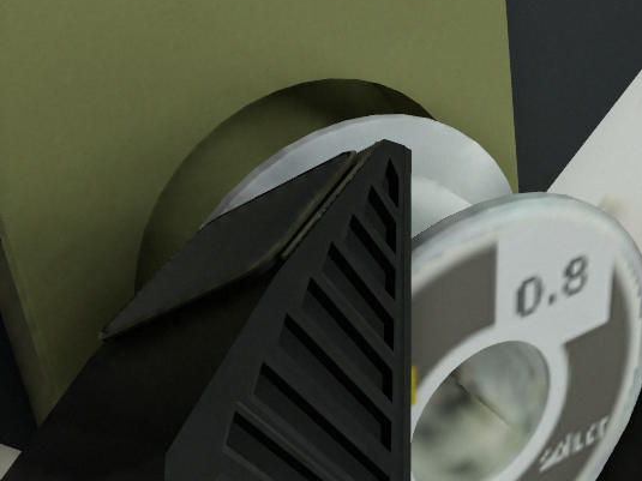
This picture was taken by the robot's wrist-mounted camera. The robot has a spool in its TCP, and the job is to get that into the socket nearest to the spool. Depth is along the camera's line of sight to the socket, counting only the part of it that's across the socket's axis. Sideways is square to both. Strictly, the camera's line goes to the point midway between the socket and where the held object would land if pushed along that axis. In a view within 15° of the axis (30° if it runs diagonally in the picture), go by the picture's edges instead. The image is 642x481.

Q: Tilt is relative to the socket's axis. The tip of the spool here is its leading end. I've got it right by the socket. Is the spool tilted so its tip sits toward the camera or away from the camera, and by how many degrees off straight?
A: Tip toward the camera, 3°
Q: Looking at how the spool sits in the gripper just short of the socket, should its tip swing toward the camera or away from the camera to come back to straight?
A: Its tip should swing 3° away from the camera.
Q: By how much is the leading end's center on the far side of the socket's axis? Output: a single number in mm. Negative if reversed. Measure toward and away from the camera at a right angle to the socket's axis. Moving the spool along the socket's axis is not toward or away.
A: -6.0
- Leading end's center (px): (351, 305)
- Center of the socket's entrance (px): (315, 251)
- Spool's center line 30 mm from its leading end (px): (485, 420)
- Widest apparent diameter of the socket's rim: 371 px
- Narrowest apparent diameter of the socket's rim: 287 px
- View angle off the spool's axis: 44°
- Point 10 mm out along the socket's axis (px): (346, 277)
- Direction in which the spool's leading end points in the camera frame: [-0.61, -0.33, 0.72]
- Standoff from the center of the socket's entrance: 22.1 mm
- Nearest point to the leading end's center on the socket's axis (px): (388, 311)
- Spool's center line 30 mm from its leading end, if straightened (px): (478, 415)
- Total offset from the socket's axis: 6.6 mm
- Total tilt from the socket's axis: 3°
